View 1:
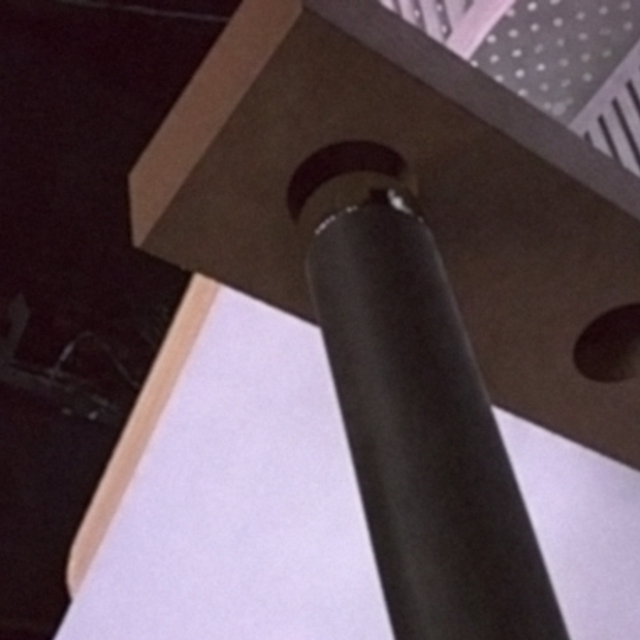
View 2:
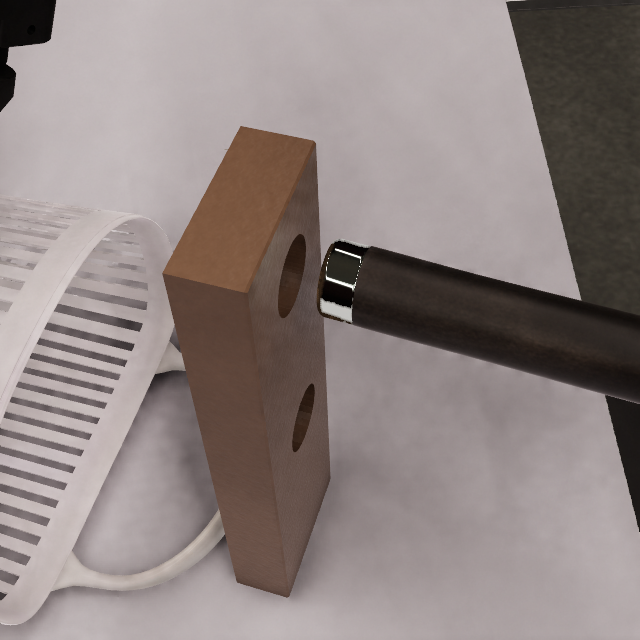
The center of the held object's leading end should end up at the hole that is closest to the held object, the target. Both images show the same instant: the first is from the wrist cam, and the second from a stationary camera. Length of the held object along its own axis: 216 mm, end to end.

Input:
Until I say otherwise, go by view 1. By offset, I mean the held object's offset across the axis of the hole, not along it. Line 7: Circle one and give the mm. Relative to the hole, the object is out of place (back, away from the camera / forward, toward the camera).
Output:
Forward, toward the camera, 2 mm

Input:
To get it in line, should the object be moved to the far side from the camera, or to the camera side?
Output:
To the far side from the camera, 2 mm.

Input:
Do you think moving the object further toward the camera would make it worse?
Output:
Yes
